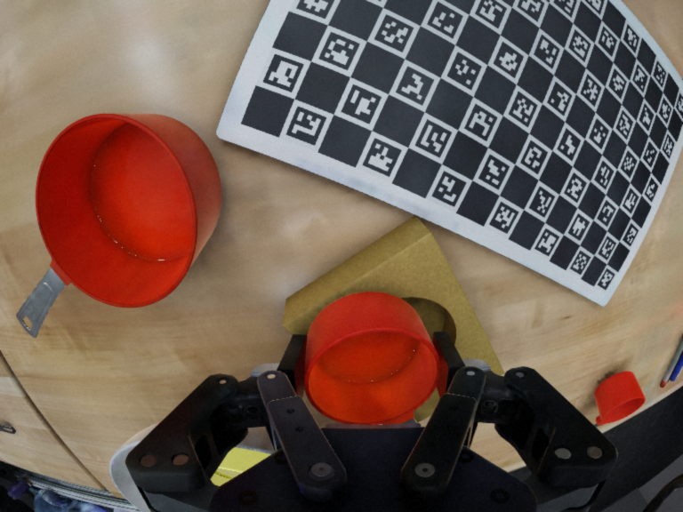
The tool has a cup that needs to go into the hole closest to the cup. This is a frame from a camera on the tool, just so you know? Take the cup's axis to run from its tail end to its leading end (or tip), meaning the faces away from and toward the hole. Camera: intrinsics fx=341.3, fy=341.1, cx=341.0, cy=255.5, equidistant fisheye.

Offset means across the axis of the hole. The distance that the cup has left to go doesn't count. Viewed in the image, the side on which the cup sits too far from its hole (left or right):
Left
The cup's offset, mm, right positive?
-18.2 mm
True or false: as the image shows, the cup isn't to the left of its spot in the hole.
False
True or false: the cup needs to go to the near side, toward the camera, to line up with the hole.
False
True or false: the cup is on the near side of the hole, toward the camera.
True
